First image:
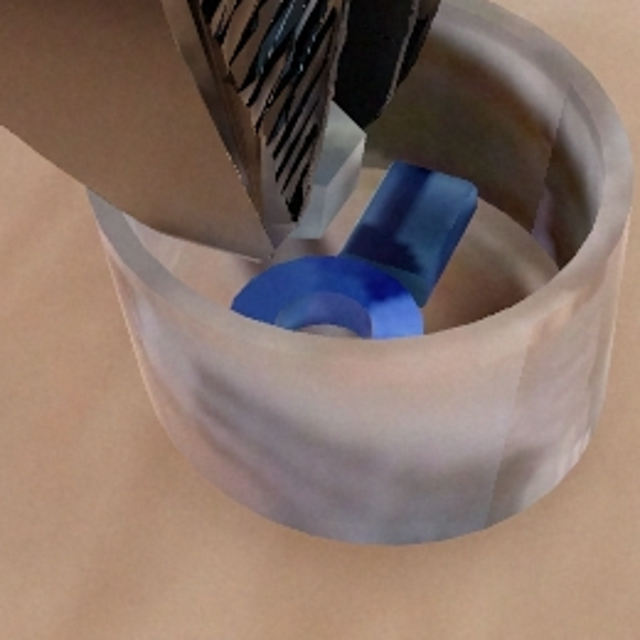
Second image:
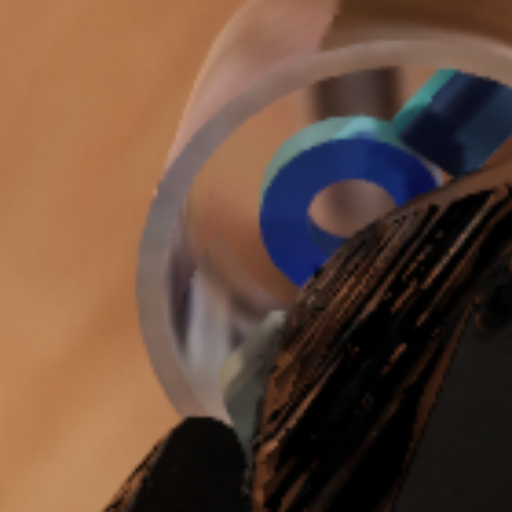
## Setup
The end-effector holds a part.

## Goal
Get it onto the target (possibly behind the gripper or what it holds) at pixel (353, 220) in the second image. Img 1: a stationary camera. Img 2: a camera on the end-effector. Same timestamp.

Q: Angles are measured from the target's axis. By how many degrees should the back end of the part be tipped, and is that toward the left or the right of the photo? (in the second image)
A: 7°, toward the left.
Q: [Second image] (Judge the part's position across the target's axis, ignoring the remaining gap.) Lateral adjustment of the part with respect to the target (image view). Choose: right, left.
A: Right
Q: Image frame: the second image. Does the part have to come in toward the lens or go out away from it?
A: in
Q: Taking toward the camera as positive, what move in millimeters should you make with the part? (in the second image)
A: 2 mm
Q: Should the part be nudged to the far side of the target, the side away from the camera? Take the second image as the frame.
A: No
